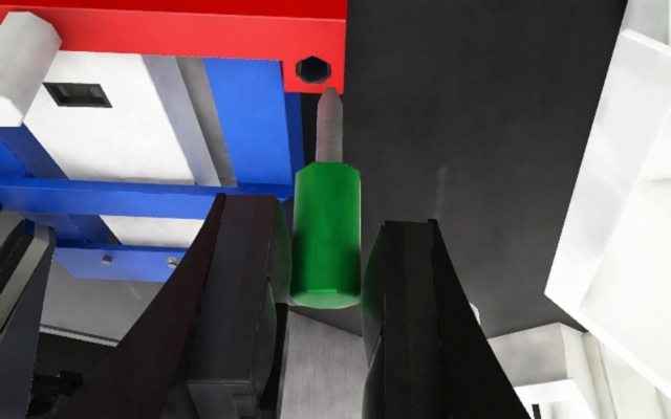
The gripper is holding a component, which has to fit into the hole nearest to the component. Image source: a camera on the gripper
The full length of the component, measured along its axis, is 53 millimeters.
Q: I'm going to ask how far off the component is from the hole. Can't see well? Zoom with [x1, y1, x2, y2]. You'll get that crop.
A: [250, 20, 430, 200]
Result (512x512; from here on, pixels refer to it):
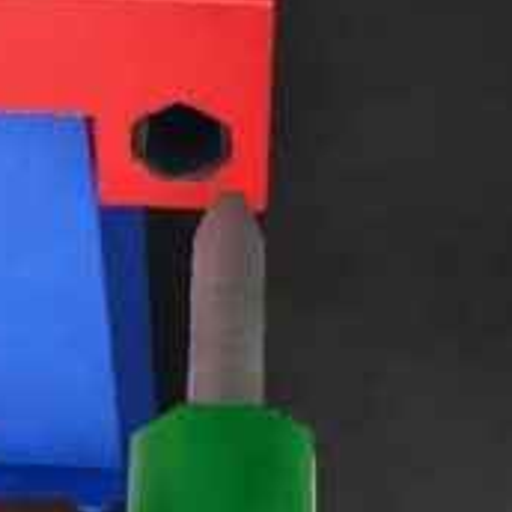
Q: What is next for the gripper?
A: Swing the component's back end 2° to the left and 7° nearer to the camera, pivoting on its leading end. Shift the component 4.7 mm to the left and 3.1 mm further from the camera. Then guide it straight in.
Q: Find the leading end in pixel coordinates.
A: (229, 196)
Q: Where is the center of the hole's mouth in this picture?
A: (181, 146)
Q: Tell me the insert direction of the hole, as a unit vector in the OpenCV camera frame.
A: [0.04, -0.85, 0.52]
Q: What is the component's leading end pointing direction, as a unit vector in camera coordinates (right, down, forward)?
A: [0.01, -0.91, 0.41]
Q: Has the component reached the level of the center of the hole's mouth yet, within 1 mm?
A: no
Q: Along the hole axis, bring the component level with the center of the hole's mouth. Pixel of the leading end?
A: (234, 125)
